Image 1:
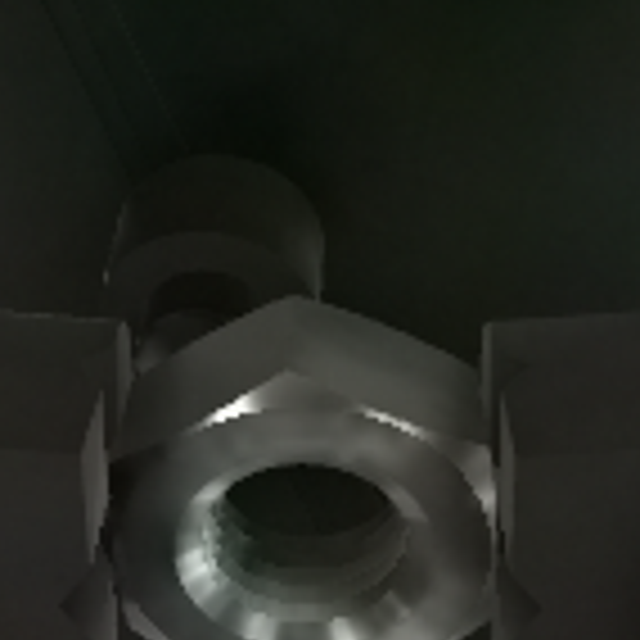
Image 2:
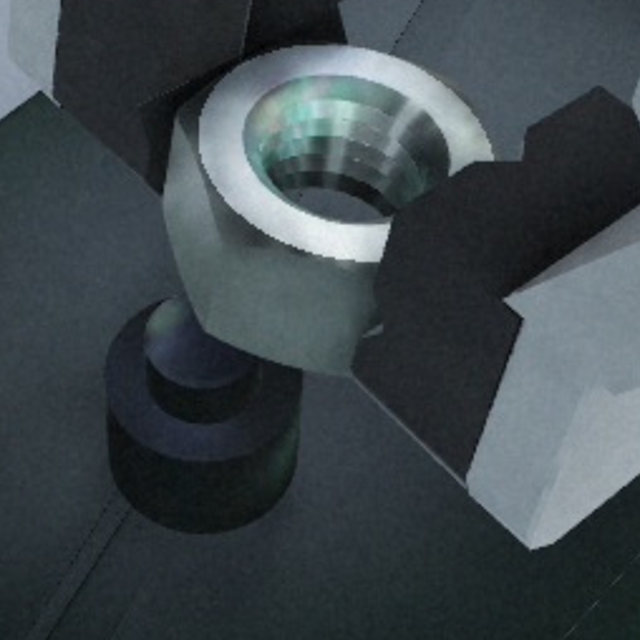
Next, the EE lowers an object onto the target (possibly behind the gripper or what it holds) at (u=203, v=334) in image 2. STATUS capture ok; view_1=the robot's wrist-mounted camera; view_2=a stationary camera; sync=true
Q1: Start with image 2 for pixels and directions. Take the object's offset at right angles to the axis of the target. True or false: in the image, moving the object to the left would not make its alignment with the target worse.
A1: True
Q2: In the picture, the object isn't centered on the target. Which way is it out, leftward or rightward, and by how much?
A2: Rightward, 7.6 mm
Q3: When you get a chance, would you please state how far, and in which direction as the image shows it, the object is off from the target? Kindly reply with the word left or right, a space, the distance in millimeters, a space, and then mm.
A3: right 7.6 mm
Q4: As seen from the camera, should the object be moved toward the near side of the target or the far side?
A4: far
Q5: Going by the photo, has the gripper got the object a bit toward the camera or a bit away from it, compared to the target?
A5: A bit toward the camera, 2.5 mm.
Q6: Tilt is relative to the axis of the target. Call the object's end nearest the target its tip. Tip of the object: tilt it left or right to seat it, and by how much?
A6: Right by 6°
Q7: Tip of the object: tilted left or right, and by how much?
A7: Left by 6°
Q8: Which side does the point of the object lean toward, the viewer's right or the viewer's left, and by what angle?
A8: The viewer's left, 6°
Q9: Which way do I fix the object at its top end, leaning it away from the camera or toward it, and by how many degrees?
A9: Toward the camera, 5°
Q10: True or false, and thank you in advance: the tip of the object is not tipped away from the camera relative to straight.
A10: True
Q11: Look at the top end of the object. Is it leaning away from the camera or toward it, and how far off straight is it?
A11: Away from the camera, 5 degrees
